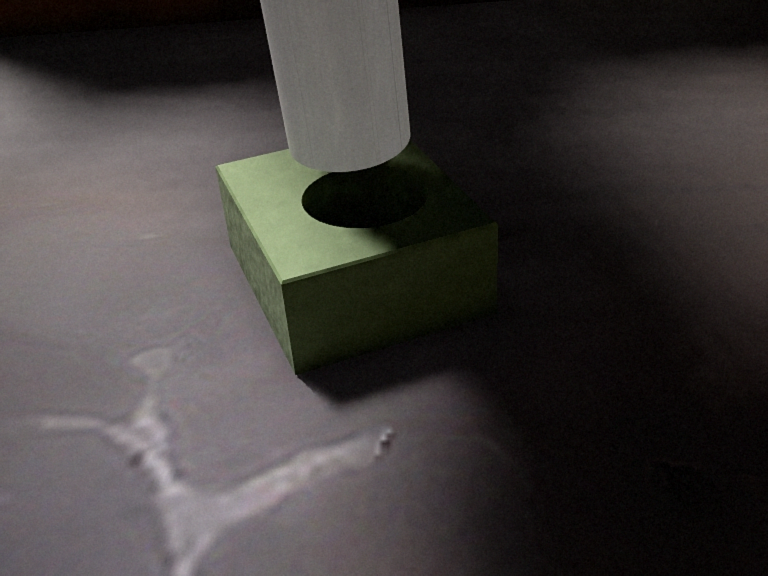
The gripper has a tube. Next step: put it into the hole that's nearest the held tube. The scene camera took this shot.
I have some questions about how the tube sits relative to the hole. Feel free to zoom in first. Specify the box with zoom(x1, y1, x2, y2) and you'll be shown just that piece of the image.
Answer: zoom(150, 0, 520, 370)
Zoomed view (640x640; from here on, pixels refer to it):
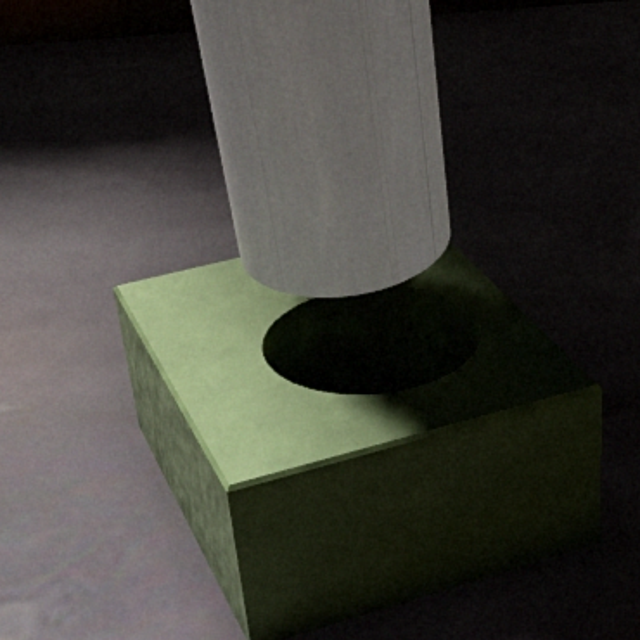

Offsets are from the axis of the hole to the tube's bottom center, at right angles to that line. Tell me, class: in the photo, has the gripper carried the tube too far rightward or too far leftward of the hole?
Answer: It has carried it too far leftward.

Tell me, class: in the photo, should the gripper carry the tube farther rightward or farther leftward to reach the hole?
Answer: It should carry it farther rightward.

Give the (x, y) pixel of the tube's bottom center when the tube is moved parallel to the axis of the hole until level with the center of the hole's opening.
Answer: (351, 309)

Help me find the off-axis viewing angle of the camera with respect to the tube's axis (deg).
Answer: 61°

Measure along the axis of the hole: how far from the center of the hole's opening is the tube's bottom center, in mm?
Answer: 10.6 mm

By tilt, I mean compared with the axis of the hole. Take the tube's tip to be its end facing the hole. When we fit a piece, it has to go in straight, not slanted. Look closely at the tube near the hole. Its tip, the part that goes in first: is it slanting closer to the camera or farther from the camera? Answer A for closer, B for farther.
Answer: B

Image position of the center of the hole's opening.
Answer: (371, 337)

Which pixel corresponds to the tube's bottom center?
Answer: (345, 240)

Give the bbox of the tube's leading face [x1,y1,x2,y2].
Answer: [240, 189, 449, 297]

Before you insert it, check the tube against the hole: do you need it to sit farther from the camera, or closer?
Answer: Closer

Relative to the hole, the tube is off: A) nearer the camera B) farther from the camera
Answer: B

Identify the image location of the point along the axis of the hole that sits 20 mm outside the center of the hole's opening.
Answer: (360, 201)
